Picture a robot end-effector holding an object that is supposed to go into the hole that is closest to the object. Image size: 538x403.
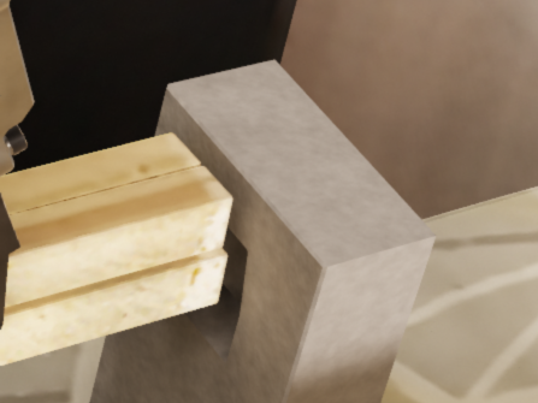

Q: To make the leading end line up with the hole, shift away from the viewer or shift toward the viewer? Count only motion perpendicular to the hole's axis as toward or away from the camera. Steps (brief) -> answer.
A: Leading end at x=197, y=216, hole at x=202, y=267
Gap along the axis ≈ 2.7 mm
Pushed straight in, it lands at x=208, y=213
Its miss has a component of 19.1 px toward the viewer
Scale that way ≈ 2.52 px/mm
Offset = 19.1 / 2.52 = 7.6 mm
Answer: Away
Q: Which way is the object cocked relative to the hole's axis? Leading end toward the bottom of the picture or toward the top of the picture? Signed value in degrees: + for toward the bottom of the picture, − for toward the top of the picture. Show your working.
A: Leading end at x=197, y=216
30 mm back along its center line: x=70, y=250
If it were straight, that would be at x=71, y=249
The difference has a component of 1.2 px toward the bottom of the picture
At about 5.03 px/mm, that's 1.2 / 5.03 = 0.2 mm
Its rear end leans asin(0.2 / 30) = 0° that way
Answer: 0
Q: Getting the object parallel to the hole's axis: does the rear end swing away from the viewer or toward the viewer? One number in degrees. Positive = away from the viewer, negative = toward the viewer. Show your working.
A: If it were straight, the object would be seen about 59° from end-on
It's seen about 60° from end-on
Its rear end leans 60 - 59 = 1° away from the viewer, so its leading end points toward the viewer
Answer: -1
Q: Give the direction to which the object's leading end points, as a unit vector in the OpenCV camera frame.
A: [0.80, -0.22, 0.56]
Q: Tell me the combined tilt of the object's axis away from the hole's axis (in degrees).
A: 1°
